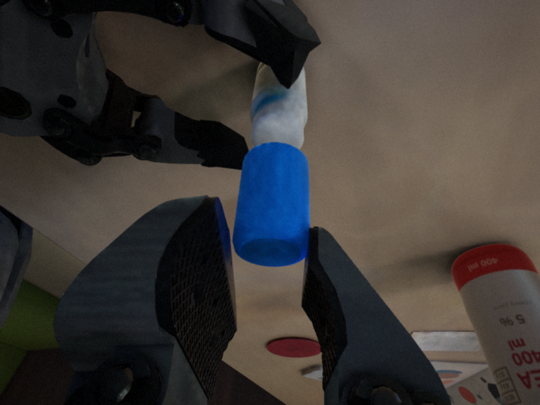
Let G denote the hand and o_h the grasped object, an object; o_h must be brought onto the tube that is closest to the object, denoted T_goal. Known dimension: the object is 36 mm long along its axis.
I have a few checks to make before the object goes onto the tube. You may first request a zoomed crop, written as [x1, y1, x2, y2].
[180, 70, 390, 280]
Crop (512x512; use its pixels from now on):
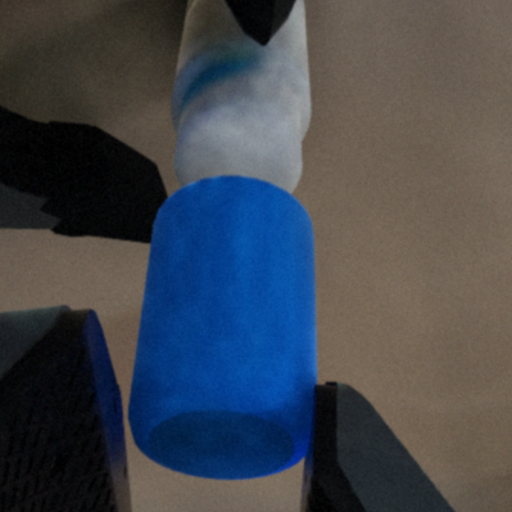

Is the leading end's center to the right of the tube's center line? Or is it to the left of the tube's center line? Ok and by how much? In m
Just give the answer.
0.000 m

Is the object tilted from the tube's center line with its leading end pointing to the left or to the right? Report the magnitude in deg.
0°

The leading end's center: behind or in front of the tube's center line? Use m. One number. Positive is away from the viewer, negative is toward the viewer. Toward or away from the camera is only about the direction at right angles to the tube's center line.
0.000

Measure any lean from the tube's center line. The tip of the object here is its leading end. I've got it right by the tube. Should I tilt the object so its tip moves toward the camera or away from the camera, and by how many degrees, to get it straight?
Tip away from the camera, 6°

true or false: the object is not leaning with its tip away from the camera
true

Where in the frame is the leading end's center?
(233, 236)

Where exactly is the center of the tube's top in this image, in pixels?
(237, 169)

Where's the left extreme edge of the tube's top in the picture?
(172, 166)

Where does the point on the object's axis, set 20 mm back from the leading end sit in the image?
(227, 341)

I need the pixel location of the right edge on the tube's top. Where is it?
(302, 172)

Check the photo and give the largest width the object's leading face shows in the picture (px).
161

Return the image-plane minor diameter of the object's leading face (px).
112

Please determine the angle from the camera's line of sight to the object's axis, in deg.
46

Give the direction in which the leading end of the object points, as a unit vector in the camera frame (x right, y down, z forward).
[0.05, -0.80, 0.60]

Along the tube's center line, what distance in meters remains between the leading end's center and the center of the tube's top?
0.017 m

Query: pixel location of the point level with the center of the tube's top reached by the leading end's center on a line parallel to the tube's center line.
(236, 171)

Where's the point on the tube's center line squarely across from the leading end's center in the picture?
(234, 234)
